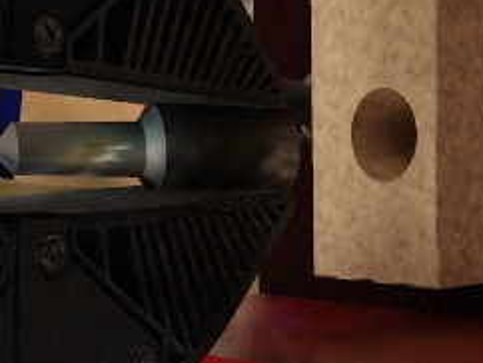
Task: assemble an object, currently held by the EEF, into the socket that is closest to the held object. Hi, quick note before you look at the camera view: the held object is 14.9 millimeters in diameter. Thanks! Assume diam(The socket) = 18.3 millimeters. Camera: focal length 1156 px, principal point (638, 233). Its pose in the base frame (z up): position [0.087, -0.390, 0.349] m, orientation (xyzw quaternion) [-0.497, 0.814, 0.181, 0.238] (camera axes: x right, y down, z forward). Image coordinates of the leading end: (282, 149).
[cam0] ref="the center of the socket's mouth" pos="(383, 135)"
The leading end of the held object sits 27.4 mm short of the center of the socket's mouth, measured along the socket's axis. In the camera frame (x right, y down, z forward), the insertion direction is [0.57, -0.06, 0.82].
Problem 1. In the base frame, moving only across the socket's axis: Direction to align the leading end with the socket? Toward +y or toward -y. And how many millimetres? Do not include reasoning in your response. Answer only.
+y, 3 mm

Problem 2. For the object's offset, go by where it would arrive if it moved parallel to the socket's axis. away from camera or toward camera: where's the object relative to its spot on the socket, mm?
toward camera, 4 mm

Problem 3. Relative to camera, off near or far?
Near

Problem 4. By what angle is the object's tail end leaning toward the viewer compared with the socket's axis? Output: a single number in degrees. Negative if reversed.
-16

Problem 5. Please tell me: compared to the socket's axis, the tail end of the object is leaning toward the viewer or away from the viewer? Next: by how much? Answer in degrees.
away, 16 deg

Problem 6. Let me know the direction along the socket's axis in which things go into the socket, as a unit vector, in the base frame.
[0.00, 0.00, -1.00]

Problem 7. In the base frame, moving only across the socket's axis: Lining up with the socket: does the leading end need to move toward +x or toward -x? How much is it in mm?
+x, 5 mm

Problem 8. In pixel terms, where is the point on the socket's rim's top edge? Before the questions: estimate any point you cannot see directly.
(382, 87)

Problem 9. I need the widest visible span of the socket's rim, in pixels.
95 px

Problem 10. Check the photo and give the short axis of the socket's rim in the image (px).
66 px

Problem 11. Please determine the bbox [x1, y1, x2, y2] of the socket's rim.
[351, 87, 416, 182]

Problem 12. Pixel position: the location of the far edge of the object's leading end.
(265, 149)

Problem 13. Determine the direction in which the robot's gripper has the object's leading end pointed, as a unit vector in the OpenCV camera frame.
[0.78, -0.04, 0.63]

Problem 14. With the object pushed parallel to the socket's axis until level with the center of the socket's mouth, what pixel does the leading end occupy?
(399, 149)
